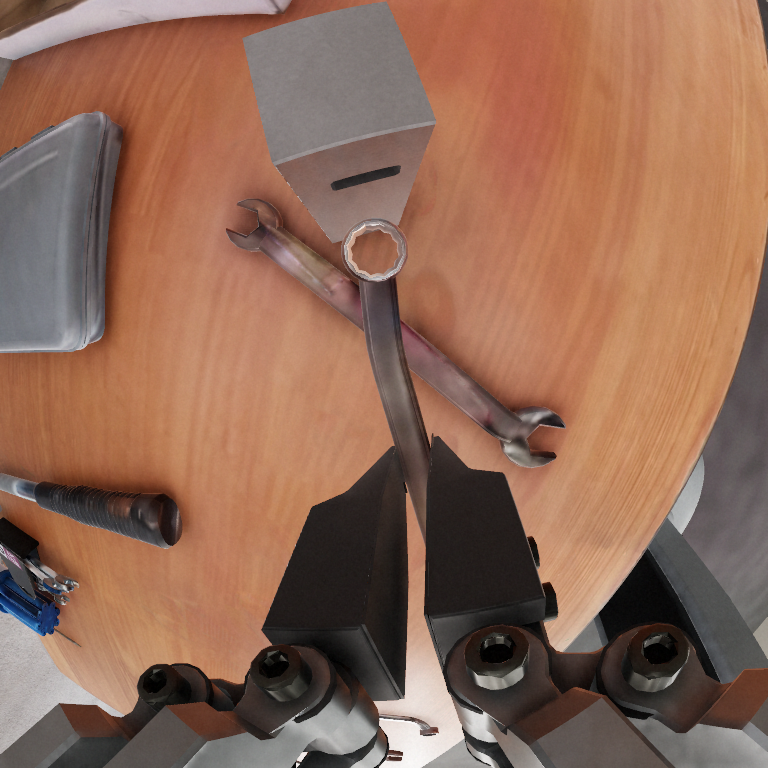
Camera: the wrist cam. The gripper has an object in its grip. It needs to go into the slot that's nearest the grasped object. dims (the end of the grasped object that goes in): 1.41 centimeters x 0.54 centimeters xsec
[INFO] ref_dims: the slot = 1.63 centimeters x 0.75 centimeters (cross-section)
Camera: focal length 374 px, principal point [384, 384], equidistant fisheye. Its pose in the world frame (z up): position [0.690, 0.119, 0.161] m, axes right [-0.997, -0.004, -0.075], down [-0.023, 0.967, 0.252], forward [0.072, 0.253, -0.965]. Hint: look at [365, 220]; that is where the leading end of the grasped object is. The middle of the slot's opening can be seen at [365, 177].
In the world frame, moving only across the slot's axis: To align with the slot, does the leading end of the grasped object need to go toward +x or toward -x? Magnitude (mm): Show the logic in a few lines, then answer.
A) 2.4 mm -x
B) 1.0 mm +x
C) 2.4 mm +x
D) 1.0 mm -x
Move to the right ≈ 2.7 mm, along [-0.96, -0.27, -0.05]
Move away from the viewer ≈ 4.5 mm, along [0.05, 0.01, -1.00]
x: 2.7 × -0.96 + 4.5 × 0.05 = -2.4 mm
Answer: A
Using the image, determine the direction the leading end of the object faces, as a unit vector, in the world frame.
[0.27, -0.96, 0.00]
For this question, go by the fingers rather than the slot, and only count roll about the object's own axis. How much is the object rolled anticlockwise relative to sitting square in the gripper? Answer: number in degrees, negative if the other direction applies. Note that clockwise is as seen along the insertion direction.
-7
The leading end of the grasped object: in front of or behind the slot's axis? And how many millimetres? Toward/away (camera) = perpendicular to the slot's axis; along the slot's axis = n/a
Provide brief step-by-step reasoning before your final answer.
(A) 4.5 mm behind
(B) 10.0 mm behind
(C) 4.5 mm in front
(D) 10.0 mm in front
Leading end at [365, 220], slot at [365, 177]
Gap along the axis ≈ 10.9 mm
Pushed straight in, it lands at [352, 175]
Its miss has a component of 6.2 px toward the viewer
Scale that way ≈ 1.37 px/mm
Offset = 6.2 / 1.37 = 4.5 mm
Answer: C
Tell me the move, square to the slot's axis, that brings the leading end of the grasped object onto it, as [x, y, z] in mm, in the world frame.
[-2.3, -0.7, -4.7]
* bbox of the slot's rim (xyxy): [329, 164, 401, 191]
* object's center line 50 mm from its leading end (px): [424, 435]
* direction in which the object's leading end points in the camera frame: [-0.27, -0.94, -0.23]
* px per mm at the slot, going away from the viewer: 1.3
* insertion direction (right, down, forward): [-0.27, -0.94, -0.22]
